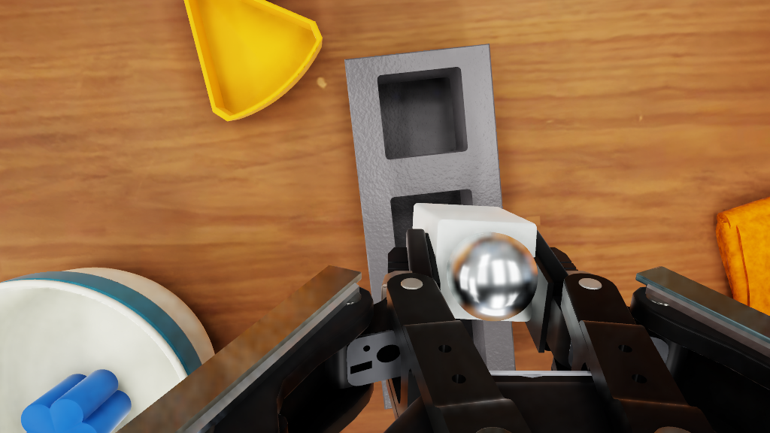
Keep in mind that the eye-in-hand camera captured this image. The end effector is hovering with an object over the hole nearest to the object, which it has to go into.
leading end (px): (454, 248)
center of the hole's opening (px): (434, 233)
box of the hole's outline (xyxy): [389, 188, 478, 277]
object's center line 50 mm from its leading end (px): (478, 265)
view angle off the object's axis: 10°
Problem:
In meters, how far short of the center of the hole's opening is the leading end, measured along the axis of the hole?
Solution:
Can't tell exactly when looking along the axis: about 0.004 to 0.028 m. A side view would settle it.
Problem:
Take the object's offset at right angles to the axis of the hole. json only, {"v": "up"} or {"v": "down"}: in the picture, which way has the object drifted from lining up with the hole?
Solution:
{"v": "down"}
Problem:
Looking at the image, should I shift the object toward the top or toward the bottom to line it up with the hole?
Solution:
Shift it toward the top of the image.
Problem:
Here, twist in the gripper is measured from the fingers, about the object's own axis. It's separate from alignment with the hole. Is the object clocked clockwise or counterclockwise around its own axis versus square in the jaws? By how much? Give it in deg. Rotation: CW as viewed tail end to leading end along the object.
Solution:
clockwise, 3°
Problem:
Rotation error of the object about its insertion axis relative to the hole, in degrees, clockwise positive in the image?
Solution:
+9
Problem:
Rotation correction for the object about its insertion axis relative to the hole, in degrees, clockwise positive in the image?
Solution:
-9
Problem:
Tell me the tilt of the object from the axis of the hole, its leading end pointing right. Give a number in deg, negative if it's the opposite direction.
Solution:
1
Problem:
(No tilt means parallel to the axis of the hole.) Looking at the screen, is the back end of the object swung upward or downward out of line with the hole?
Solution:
upward
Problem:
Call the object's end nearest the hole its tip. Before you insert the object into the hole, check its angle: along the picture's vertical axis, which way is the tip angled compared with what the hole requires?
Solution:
Down
